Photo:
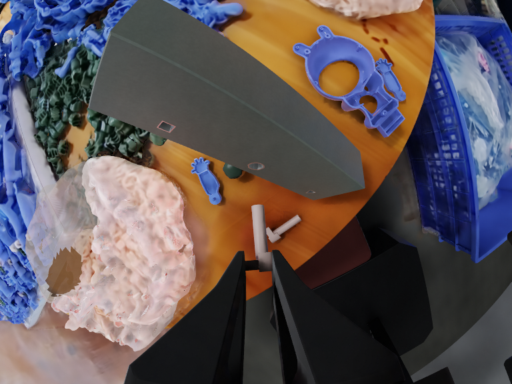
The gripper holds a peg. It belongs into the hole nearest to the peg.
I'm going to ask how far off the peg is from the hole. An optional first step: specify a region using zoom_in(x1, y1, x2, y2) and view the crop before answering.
zoom_in(190, 160, 320, 290)
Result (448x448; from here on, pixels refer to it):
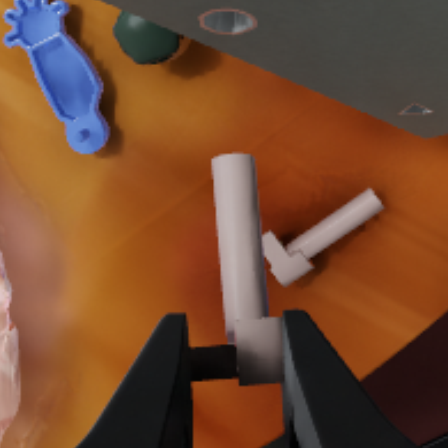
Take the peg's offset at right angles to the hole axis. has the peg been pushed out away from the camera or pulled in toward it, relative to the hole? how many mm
pulled in toward the camera, 2 mm
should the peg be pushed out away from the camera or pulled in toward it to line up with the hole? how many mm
pushed out away from the camera, 2 mm
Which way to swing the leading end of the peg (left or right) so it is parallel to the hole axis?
Right
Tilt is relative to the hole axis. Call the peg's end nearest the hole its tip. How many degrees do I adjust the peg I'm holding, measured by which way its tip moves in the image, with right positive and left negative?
7°
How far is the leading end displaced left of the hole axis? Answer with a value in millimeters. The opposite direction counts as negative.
-2
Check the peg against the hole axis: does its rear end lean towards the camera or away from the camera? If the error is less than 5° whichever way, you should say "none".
none
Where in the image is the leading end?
[233, 159]
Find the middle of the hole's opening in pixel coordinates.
[227, 22]
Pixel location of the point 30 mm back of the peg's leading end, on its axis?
[250, 366]
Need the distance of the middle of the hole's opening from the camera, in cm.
12.6 cm
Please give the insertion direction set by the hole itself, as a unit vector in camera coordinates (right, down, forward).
[0.05, -0.94, 0.33]
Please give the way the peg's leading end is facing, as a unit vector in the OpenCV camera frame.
[-0.08, -0.95, 0.32]
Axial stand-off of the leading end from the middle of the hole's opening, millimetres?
23 mm
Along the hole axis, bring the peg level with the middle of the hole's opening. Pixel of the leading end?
[240, 16]
